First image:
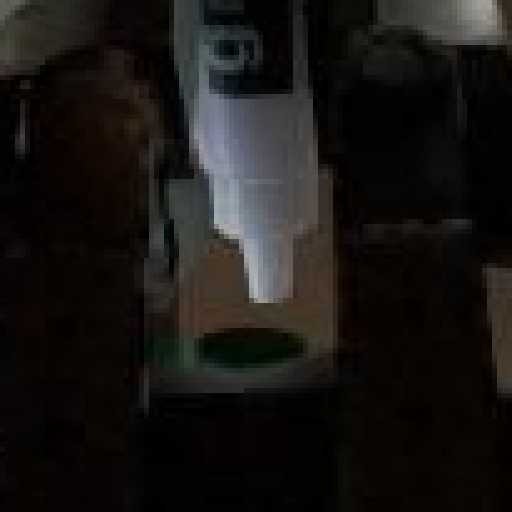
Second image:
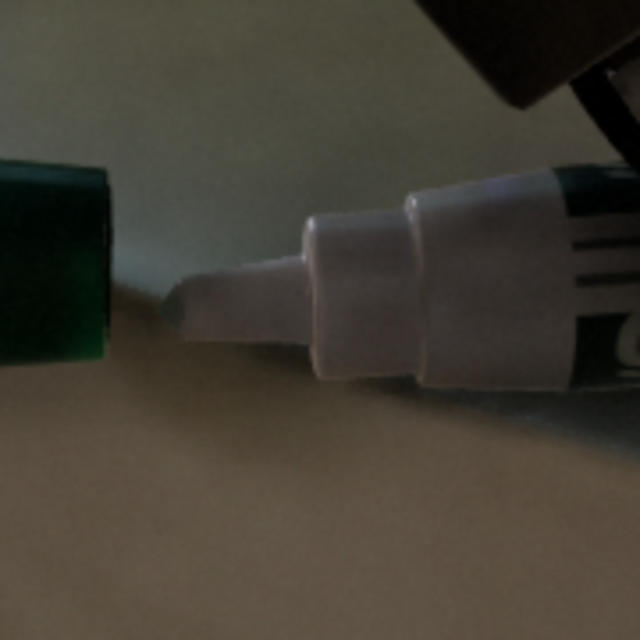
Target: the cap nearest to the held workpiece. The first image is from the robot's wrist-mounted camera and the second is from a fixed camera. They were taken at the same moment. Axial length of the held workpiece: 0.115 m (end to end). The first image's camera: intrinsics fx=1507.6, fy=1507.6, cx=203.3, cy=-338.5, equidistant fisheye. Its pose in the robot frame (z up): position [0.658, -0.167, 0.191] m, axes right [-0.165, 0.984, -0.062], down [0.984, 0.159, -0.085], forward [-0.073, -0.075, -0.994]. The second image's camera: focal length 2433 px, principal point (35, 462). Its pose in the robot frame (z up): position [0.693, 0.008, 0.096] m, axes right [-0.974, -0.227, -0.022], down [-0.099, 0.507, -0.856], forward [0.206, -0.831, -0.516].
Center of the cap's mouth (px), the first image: (250, 345)
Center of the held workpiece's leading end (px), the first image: (271, 310)
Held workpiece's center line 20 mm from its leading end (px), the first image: (263, 163)
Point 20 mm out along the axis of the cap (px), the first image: (253, 195)
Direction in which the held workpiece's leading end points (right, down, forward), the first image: [0.06, 1.00, -0.02]
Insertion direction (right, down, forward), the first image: [-0.01, 1.00, -0.08]
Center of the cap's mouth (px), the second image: (108, 264)
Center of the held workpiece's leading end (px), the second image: (156, 310)
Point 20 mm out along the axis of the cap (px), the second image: (363, 268)
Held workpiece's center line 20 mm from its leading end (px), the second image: (412, 291)
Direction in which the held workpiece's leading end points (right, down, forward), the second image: [-1.00, 0.07, 0.05]
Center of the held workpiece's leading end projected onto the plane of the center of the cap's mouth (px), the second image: (106, 309)
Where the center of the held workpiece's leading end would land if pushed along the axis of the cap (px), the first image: (270, 338)
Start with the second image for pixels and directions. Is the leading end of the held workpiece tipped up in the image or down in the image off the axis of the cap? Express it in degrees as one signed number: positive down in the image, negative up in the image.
5
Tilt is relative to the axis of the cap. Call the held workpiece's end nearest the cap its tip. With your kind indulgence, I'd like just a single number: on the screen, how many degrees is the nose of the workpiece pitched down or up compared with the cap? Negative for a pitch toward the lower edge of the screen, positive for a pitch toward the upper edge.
-5°
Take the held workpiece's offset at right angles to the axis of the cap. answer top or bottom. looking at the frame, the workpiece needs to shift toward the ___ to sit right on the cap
top
